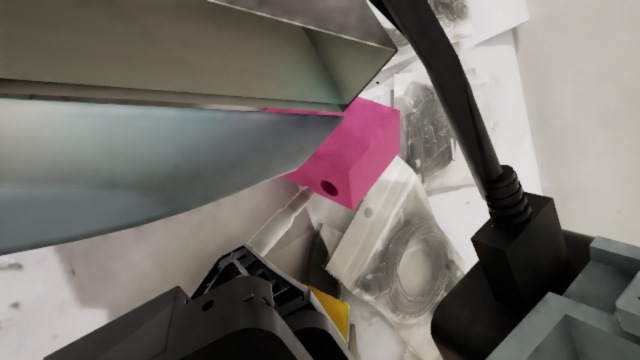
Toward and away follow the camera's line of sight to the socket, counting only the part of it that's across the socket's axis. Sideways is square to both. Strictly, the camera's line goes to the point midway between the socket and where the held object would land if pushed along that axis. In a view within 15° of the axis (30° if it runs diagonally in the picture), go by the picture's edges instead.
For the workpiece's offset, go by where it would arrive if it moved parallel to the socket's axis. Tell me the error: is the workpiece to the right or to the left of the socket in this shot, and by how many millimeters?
To the left, 5.9 millimeters

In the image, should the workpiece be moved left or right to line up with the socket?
Right

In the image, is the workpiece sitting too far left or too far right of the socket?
Left

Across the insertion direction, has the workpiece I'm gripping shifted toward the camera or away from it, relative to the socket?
It has shifted away from the camera.

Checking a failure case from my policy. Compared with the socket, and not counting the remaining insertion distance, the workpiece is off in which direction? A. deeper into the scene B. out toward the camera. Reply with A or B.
A

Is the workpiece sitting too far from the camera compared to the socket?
Yes
